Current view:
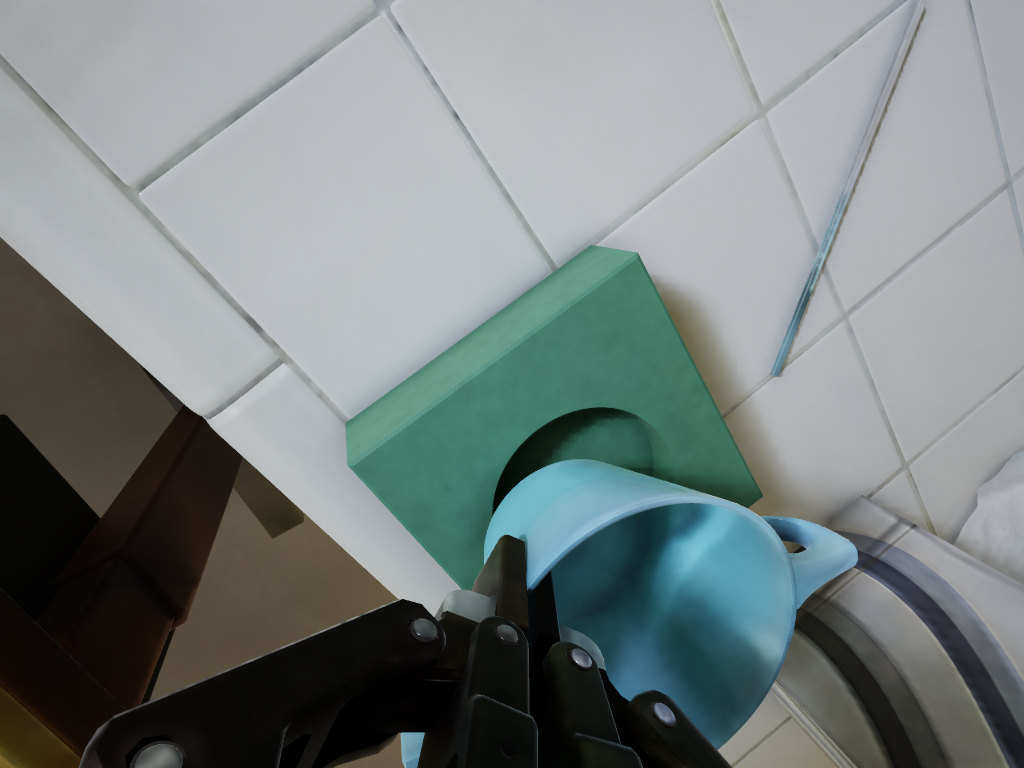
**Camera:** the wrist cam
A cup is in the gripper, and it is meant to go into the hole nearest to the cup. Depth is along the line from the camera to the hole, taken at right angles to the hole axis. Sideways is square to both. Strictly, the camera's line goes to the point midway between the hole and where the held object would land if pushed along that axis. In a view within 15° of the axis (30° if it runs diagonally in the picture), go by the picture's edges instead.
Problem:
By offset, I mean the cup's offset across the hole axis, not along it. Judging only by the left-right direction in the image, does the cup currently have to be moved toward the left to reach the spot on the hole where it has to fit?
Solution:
No
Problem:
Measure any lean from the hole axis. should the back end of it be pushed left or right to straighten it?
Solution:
left
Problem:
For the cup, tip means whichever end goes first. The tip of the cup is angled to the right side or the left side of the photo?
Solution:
It is angled to the left side.
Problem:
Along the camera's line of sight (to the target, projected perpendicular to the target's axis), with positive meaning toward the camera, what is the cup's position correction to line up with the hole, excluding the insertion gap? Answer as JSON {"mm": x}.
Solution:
{"mm": 3}
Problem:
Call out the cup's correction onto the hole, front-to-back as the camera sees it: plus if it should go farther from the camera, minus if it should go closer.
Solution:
-3 mm
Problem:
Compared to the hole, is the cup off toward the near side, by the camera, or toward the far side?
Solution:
Toward the far side, 3 mm.
